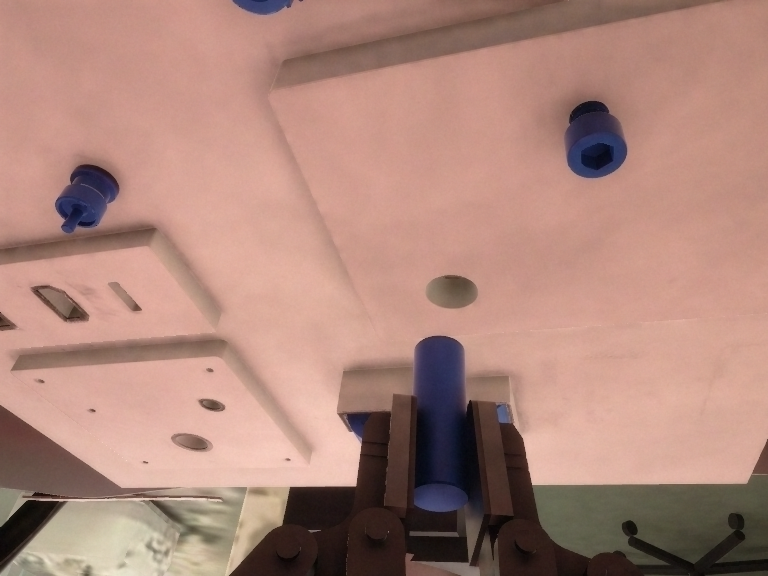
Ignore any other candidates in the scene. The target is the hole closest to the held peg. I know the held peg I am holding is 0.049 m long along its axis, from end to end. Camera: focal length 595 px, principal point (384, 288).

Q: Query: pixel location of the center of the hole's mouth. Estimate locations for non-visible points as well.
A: (451, 292)

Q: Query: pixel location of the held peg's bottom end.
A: (439, 351)

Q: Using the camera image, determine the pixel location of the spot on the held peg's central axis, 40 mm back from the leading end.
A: (438, 465)

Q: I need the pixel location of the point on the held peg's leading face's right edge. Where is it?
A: (464, 351)

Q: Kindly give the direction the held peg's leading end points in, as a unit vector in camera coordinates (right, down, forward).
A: [0.07, -0.69, 0.72]

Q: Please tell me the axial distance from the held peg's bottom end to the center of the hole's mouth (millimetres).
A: 18 mm

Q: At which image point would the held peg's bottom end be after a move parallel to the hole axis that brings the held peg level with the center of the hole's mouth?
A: (441, 306)

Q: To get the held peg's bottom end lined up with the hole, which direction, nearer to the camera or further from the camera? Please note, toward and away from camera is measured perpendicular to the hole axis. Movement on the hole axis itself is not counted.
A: Nearer

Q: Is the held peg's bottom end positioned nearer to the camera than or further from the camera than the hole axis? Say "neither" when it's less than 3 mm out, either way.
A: Further

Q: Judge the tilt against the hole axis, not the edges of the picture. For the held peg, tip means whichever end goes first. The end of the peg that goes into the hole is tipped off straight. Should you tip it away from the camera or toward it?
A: toward

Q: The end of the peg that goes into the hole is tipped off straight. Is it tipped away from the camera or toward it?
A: away

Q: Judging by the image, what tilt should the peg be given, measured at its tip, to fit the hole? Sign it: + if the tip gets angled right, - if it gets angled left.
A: 2°

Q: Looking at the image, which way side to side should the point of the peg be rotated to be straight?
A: Right
